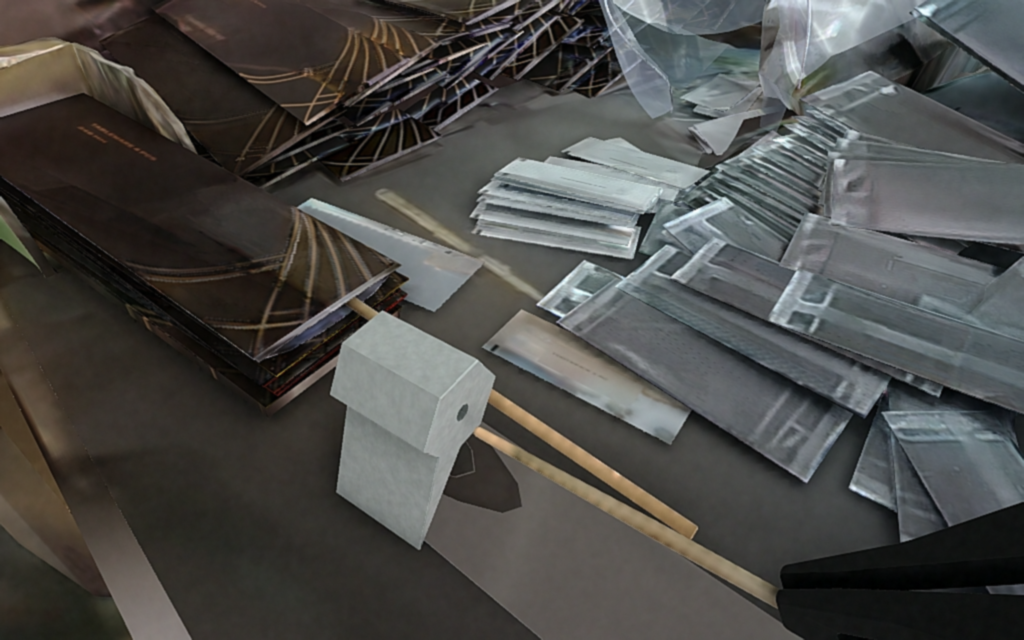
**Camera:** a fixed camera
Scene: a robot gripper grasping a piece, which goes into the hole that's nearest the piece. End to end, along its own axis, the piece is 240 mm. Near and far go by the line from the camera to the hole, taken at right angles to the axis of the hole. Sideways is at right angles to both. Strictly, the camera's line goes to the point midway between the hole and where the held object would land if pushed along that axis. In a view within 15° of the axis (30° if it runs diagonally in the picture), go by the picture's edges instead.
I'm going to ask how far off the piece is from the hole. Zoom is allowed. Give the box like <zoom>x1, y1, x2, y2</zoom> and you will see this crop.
<zoom>430, 370, 570, 510</zoom>
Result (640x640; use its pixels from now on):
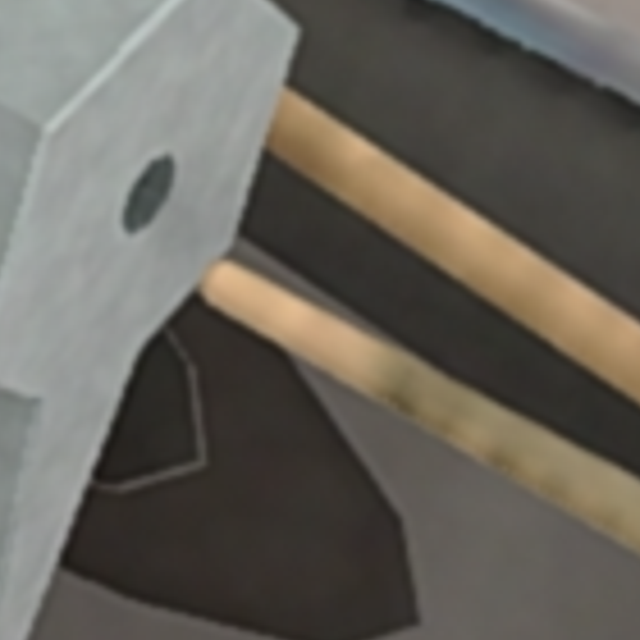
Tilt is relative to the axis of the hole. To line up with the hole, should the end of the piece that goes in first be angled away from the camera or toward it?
away
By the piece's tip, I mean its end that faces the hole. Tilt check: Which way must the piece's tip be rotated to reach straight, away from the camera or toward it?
The tip must be rotated 13.0° away from the camera.
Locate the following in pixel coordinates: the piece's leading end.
[205, 274]
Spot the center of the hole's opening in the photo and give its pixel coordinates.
[149, 194]
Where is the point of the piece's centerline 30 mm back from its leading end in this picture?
[593, 490]
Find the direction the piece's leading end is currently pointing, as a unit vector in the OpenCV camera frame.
[-0.87, -0.45, 0.18]
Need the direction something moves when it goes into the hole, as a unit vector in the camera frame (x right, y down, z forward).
[-0.83, -0.39, 0.40]
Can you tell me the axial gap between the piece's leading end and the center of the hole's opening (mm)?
6.9 mm
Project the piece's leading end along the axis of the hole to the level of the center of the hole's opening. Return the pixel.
[126, 229]
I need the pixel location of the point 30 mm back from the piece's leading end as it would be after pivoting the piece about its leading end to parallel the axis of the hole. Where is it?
[580, 489]
